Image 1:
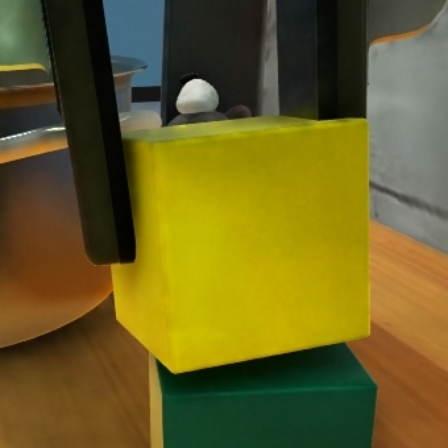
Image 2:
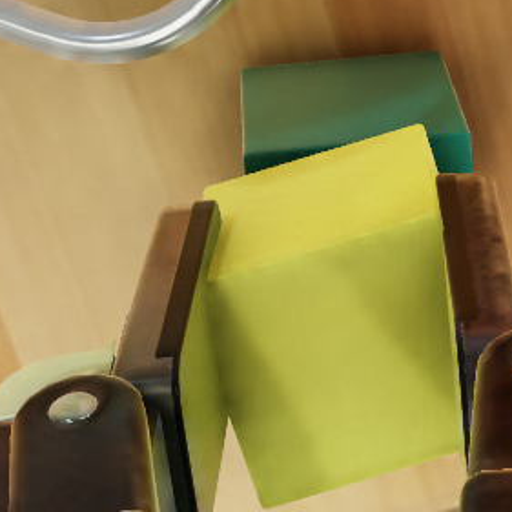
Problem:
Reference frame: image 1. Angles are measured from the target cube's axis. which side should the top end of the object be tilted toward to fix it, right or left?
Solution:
right
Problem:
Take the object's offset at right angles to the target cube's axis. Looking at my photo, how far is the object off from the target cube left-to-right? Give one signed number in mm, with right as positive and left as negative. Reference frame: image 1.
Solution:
-2.7 mm
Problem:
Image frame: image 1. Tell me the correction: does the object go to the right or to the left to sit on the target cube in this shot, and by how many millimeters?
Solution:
To the right, 2.7 millimeters
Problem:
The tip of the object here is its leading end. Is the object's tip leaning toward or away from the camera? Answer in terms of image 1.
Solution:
It's leaning toward the camera.
